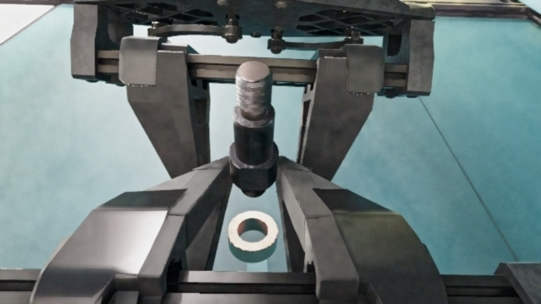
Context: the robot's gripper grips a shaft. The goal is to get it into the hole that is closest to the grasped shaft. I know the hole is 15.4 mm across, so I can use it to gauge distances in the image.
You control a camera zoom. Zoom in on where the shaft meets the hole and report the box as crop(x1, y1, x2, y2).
crop(120, 100, 310, 290)
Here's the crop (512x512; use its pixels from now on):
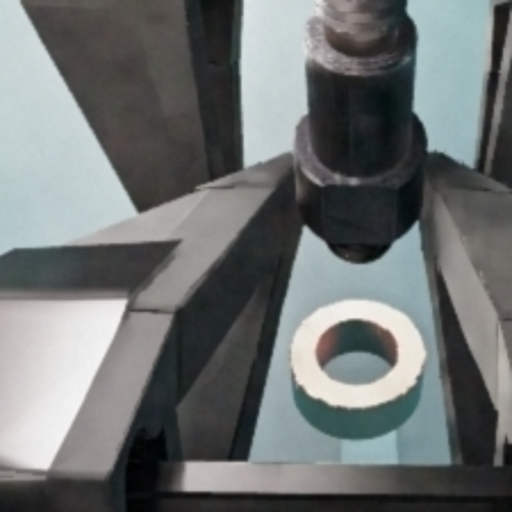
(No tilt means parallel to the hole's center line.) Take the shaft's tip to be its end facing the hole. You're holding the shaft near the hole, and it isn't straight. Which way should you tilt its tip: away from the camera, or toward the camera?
toward
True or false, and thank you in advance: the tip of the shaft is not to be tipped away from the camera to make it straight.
True
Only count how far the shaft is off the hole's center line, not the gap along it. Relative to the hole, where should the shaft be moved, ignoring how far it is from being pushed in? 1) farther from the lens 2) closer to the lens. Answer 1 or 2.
2
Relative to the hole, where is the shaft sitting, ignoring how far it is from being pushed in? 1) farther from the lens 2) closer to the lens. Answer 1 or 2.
1
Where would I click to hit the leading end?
(358, 238)
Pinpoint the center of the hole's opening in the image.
(357, 351)
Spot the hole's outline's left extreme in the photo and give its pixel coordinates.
(315, 351)
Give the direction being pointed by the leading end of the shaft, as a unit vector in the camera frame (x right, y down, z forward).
[-0.04, 0.63, 0.77]
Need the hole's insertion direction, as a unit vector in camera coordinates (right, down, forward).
[-0.03, 0.77, 0.64]
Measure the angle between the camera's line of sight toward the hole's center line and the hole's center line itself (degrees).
38°
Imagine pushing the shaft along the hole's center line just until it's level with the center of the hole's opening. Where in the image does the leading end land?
(359, 344)
